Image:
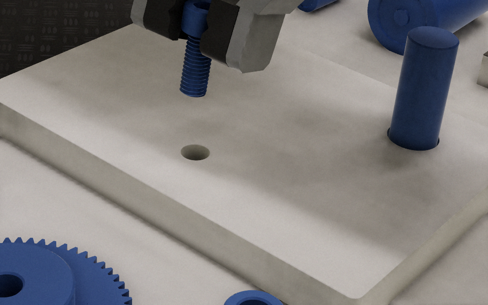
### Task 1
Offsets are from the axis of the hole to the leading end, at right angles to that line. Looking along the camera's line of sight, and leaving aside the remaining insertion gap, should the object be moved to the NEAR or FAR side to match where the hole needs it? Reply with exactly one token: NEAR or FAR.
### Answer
NEAR
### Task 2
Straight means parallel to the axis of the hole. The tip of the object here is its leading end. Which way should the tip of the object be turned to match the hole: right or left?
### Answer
Right
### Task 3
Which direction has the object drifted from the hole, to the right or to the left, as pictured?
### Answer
It has drifted to the left.
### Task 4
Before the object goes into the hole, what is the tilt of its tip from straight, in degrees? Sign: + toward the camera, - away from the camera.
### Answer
+5°
